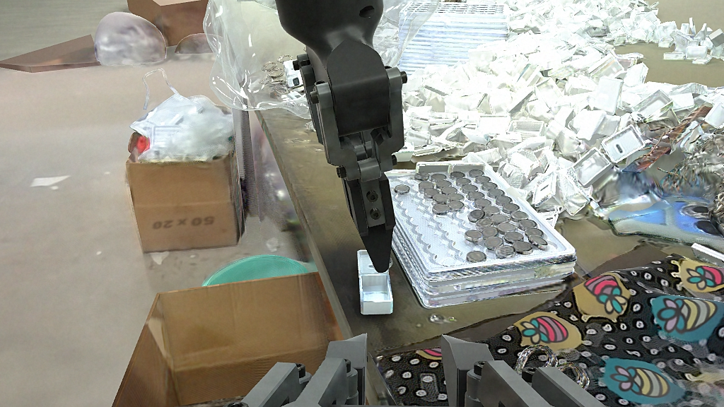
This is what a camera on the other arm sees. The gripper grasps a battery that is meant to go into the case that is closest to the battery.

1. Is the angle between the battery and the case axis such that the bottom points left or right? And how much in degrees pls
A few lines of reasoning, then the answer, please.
Bottom at (383, 265)
10 mm back along its center line: (379, 251)
If it were straight, that would be at (383, 250)
The difference has a component of 3.5 px left
At about 1.77 px/mm, that's 3.5 / 1.77 = 2.0 mm
Its tail end leans asin(2.0 / 10) = 12° that way, so its bottom points right
Final answer: Right, 12°
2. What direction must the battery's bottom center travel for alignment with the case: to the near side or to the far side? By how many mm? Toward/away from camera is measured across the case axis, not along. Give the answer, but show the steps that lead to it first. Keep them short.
Bottom at (383, 265), case at (375, 287)
Gap along the axis ≈ 13.1 mm
Pushed straight in, it lands at (382, 284)
Its miss has a component of 3.0 px to the far side
Scale that way ≈ 1.01 px/mm
Offset = 3.0 / 1.01 = 3.0 mm
Final answer: Near side, 3.0 mm
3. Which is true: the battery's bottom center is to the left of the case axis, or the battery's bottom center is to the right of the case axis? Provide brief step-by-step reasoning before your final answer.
Bottom at (383, 265), case at (375, 287)
Gap along the axis ≈ 13.1 mm
Pushed straight in, it lands at (382, 284)
Its miss has a component of 7.2 px right
Scale that way ≈ 1.72 px/mm
Offset = 7.2 / 1.72 = 4.2 mm
Final answer: Right
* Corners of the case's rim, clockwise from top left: (361, 275), (387, 275), (390, 300), (363, 301)
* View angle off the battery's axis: 58°
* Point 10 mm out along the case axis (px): (375, 273)
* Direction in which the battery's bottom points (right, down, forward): [0.20, 0.88, 0.43]
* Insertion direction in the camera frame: [0.01, 0.89, 0.46]
